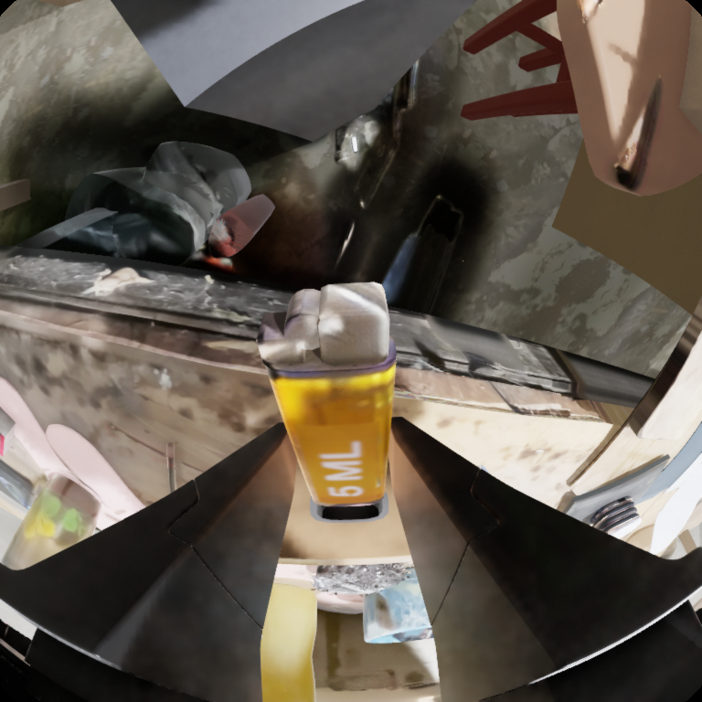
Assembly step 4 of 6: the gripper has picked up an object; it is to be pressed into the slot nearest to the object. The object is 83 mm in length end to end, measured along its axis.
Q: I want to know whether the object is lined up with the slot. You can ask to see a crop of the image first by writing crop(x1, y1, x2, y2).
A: crop(170, 270, 510, 610)
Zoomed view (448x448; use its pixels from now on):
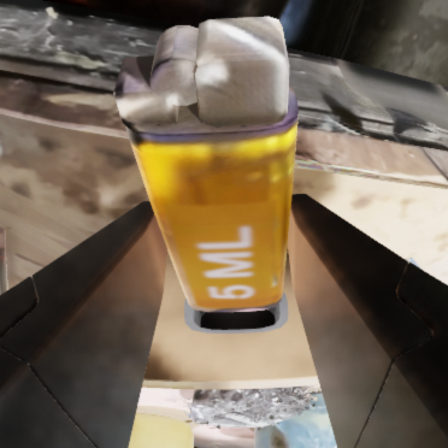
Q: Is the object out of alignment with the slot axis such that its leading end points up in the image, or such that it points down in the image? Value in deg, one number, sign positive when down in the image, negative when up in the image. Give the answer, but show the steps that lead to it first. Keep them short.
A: Leading end at (234, 294)
50 mm back along its center line: (220, 189)
If it were straight, that would be at (226, 216)
The difference has a component of 28.3 px up in the image
At about 4.88 px/mm, that's 28.3 / 4.88 = 5.8 mm
Its tail end leans asin(5.8 / 50) = 7° that way, so its leading end points down in the image
Answer: 7
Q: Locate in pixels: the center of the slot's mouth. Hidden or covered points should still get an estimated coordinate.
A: (236, 309)
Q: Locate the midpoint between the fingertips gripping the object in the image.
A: (232, 211)
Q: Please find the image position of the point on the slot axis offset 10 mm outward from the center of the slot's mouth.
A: (235, 301)
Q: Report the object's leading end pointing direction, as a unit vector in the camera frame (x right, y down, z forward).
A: [0.04, 0.73, 0.68]
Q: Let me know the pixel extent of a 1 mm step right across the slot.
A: 3.2
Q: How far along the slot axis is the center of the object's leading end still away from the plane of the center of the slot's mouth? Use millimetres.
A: Unclear from nearly end-on: about 8 to 23 mm. A side view would settle it.
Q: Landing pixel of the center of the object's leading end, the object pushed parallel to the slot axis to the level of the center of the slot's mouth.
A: (236, 309)
